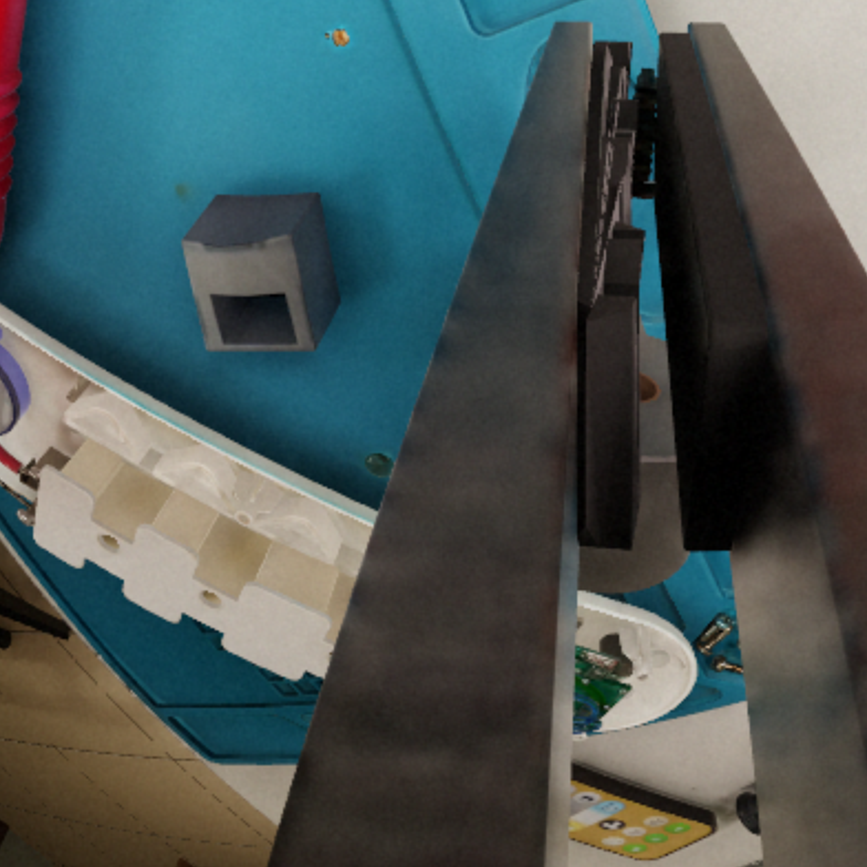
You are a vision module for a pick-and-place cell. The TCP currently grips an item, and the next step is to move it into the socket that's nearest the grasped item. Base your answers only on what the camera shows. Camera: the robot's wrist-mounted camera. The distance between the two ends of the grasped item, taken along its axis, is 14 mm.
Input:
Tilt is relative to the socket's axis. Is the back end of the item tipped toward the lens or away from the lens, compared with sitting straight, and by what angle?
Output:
Away from the lens, 13°
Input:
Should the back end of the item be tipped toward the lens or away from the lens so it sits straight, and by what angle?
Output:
Toward the lens, 13°
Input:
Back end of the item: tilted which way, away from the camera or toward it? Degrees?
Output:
Away from the camera, 13°
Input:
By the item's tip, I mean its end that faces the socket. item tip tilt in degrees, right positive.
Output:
7
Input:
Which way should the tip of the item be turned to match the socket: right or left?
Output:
Left
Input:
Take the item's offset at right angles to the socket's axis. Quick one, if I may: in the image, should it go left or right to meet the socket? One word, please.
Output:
right
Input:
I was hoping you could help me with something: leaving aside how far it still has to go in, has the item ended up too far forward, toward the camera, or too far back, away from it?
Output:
back
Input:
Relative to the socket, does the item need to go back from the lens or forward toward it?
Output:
Forward toward the lens, 3.2 mm.
